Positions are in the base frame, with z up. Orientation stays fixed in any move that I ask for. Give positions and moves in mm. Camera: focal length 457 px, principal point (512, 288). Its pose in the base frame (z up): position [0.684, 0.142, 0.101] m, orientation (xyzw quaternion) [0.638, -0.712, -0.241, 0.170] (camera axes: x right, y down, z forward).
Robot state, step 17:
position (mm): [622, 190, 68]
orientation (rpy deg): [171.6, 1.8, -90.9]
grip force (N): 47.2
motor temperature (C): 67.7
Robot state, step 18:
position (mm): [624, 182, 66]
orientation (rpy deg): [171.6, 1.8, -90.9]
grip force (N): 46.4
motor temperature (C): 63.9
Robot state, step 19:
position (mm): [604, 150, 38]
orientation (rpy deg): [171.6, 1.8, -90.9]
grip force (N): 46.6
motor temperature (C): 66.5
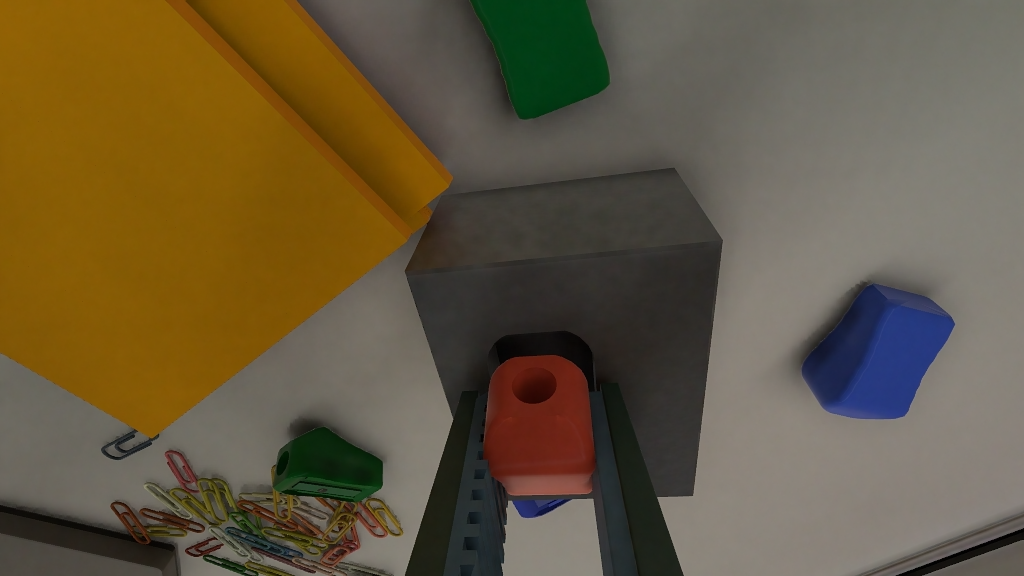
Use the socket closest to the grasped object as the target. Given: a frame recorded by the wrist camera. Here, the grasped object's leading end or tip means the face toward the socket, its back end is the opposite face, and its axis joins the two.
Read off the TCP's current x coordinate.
604
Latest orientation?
[171.6, 1.8, -90.9]
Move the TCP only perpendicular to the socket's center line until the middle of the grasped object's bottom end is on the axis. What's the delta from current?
[0, -1, 0]
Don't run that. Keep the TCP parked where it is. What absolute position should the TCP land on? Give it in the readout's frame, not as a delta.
[604, 150, 38]
